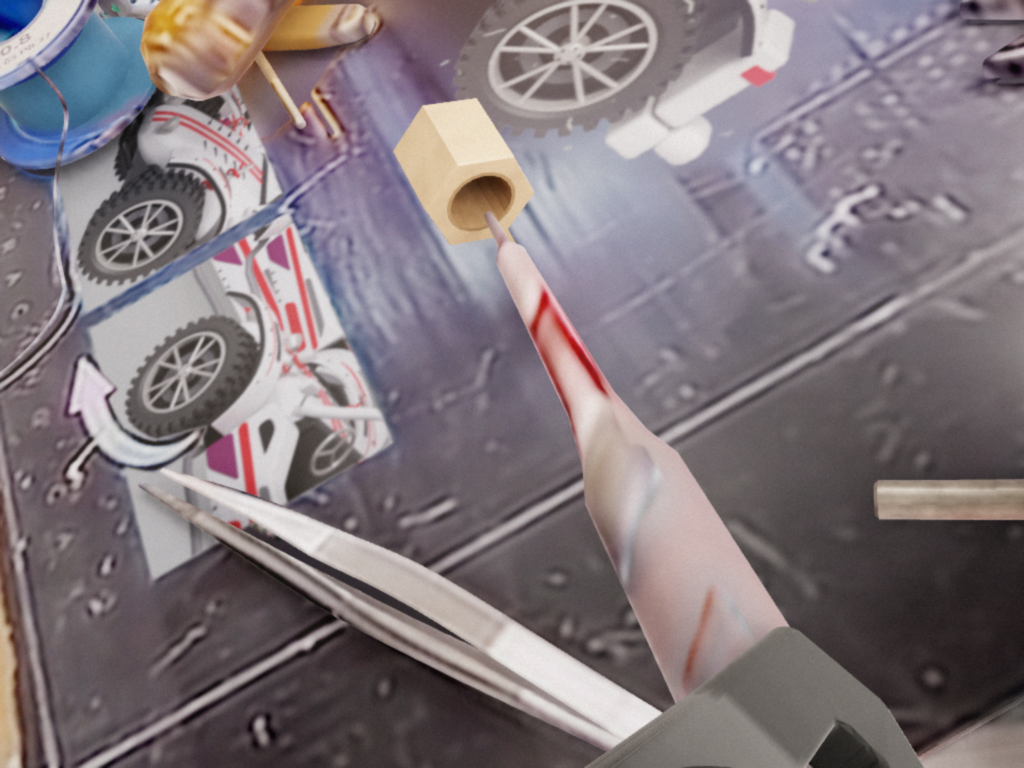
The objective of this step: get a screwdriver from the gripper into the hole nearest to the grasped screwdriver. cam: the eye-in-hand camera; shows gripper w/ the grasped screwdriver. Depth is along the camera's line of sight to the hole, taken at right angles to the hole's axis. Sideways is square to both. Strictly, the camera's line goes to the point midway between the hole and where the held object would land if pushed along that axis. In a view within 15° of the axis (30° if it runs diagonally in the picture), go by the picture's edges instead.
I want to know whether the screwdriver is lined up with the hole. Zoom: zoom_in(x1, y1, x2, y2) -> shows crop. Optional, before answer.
zoom_in(400, 110, 610, 320)
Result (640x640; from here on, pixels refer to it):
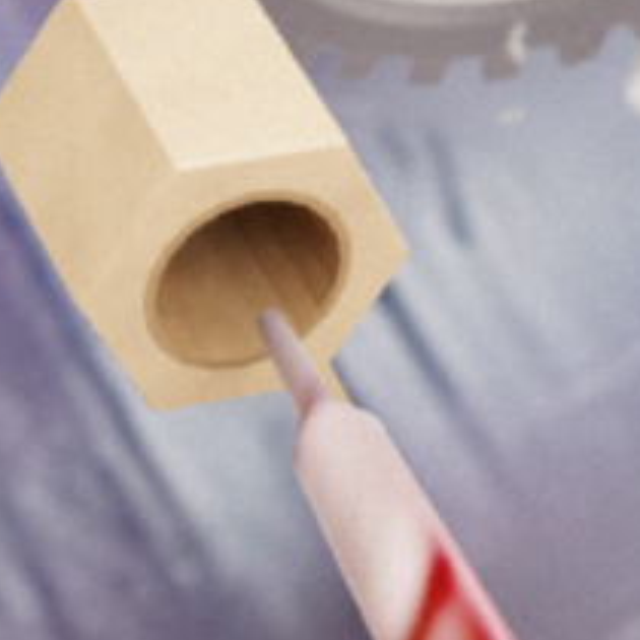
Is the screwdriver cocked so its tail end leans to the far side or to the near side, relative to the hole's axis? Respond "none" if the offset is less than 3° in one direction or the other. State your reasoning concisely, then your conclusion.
If it were straight, the screwdriver would be seen about 46° from end-on
It's seen about 41° from end-on
Its tail end leans 46 - 41 = 5° to the near side, so its leading end points to the far side
So: near side
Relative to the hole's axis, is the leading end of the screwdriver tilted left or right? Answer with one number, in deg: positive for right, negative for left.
1
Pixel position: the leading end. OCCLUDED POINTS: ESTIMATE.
(267, 318)
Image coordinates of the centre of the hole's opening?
(248, 281)
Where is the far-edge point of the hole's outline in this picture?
(284, 342)
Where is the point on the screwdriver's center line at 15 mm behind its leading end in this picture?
(363, 493)
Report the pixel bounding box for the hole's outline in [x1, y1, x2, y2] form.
[155, 200, 340, 359]
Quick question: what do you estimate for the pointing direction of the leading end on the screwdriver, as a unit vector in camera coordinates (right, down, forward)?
[-0.33, -0.67, 0.66]
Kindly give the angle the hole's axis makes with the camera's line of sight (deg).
45°
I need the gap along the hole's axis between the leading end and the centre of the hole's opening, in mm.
3.0 mm
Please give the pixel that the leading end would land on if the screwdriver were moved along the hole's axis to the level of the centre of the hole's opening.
(246, 282)
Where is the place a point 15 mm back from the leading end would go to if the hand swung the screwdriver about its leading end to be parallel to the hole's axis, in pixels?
(379, 505)
